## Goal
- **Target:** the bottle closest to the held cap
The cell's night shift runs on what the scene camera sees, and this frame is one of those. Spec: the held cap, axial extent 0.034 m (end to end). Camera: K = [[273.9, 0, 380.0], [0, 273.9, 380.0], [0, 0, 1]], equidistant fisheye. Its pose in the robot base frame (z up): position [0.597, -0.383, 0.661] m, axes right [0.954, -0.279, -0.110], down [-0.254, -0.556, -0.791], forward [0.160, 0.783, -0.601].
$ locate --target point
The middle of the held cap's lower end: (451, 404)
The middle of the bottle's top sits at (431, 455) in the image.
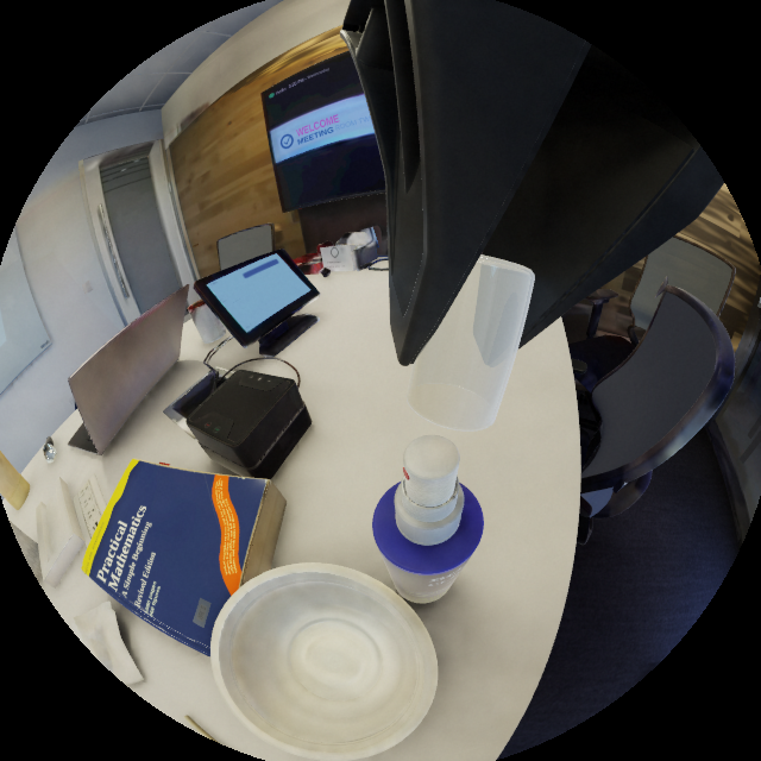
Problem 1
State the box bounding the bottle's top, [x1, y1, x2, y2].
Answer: [402, 433, 460, 479]
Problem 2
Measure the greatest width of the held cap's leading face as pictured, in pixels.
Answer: 92 px
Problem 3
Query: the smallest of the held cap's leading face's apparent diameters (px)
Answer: 44 px
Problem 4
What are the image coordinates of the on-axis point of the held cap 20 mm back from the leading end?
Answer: (471, 322)
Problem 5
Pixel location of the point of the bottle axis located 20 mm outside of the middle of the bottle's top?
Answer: (433, 407)
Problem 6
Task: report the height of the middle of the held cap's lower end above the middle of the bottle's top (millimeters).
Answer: 23 mm
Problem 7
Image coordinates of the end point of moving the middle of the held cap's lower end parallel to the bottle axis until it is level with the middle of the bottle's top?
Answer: (446, 459)
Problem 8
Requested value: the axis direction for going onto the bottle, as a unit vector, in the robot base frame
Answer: [0.00, 0.00, -1.00]
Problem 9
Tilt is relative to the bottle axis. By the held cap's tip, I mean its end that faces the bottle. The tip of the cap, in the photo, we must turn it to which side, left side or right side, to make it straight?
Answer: right
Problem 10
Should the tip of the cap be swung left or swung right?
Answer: It should be swung right.
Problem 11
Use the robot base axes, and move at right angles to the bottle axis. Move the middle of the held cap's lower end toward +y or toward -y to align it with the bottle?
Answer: +y
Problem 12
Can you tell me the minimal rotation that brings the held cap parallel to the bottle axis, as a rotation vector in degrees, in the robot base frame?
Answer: [7, -16, 0]
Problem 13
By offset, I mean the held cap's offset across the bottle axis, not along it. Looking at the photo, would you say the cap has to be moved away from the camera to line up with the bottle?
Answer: Yes
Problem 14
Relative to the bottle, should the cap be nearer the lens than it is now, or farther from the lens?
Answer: Farther
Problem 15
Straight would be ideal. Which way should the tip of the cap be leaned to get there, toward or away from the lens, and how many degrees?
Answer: Away from the lens, 14°
